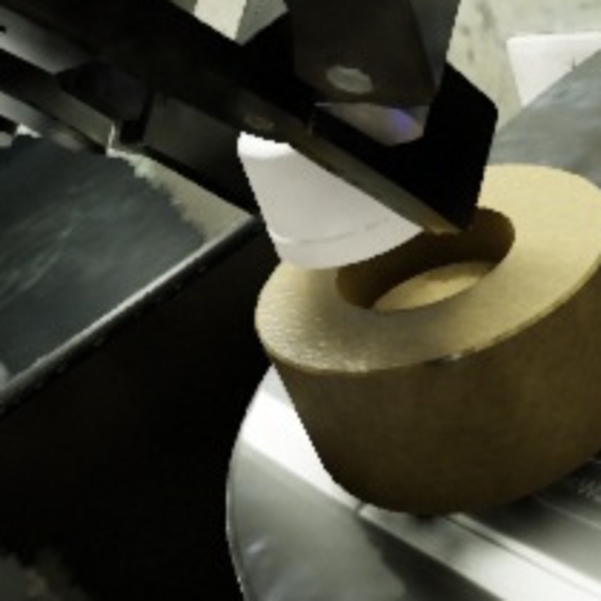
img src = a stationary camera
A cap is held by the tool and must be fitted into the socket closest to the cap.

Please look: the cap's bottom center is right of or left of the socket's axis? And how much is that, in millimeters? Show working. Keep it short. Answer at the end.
Bottom at (360, 220), socket at (422, 254)
Gap along the axis ≈ 9.5 mm
Pushed straight in, it lands at (379, 267)
Its miss has a component of 45.3 px left
Scale that way ≈ 5.99 px/mm
Offset = 45.3 / 5.99 = 7.6 mm
Final answer: Left, 7.6 mm
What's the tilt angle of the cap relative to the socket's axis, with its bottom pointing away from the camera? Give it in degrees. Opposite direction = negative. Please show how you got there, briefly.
If it were straight, the cap would be seen about 65° from end-on
It's seen about 66° from end-on
Its upper end leans 66 - 65 = 1° away from the camera, so its bottom points toward the camera
Final answer: -1
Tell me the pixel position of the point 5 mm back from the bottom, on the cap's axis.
(350, 193)
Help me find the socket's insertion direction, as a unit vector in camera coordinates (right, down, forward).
[0.37, 0.80, 0.47]
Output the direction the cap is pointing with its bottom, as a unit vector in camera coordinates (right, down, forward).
[0.35, 0.82, 0.46]
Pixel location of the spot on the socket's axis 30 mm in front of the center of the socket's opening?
(363, 90)
